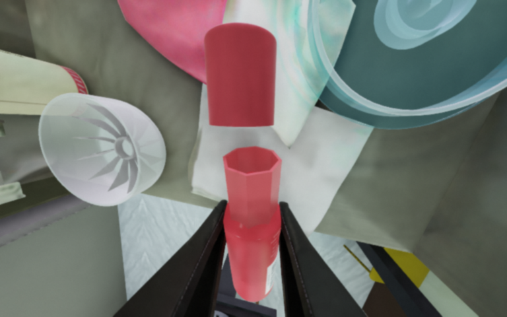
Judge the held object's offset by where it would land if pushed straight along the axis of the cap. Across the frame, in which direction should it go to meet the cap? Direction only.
left
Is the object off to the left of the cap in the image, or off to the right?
It's off to the right.
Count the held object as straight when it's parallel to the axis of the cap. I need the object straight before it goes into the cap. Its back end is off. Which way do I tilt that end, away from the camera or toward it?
Toward the camera.
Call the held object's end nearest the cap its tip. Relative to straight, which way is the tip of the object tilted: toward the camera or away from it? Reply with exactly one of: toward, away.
toward
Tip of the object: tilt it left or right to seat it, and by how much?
Right by 2°
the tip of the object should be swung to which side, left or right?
right
